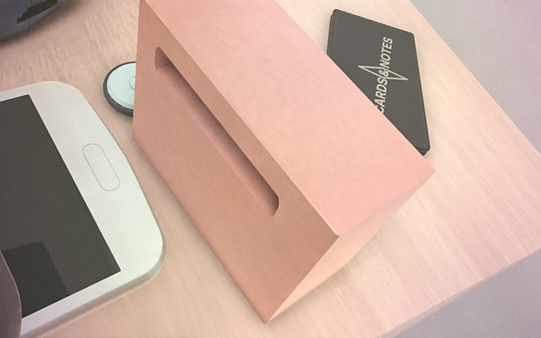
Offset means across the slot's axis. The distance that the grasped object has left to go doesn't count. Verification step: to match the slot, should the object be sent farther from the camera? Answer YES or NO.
YES

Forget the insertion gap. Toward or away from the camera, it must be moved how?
Away from the camera

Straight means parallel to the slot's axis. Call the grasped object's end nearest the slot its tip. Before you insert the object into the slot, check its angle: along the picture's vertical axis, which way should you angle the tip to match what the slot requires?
Up

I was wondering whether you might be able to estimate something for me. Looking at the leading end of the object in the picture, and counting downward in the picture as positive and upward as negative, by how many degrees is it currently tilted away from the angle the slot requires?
+3°

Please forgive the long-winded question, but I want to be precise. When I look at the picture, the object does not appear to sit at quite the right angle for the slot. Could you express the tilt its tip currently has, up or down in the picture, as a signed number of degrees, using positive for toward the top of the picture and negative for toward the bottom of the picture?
-3°
